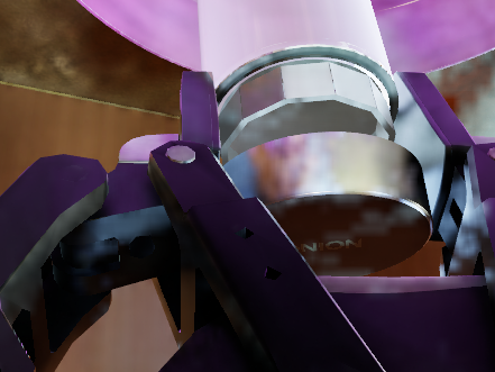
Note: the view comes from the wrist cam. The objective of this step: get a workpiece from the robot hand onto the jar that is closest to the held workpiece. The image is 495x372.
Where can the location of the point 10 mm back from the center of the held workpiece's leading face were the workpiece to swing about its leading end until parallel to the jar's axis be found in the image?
(320, 229)
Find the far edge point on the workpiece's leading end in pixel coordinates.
(321, 232)
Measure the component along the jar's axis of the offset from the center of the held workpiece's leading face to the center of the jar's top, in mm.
9.1 mm
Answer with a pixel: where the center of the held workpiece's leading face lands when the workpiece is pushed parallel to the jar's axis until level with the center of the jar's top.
(307, 154)
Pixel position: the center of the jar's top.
(307, 155)
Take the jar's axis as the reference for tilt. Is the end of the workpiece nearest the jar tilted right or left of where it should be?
right
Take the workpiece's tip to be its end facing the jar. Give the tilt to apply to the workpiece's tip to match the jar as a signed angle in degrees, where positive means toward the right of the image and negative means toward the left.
-3°
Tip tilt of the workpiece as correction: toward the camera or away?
As correction, the tip should be tilted 7° away from the camera.
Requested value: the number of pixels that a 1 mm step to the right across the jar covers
4.7
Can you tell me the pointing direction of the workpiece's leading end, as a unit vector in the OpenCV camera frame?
[-0.02, -0.86, 0.50]
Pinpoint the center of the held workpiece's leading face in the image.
(313, 188)
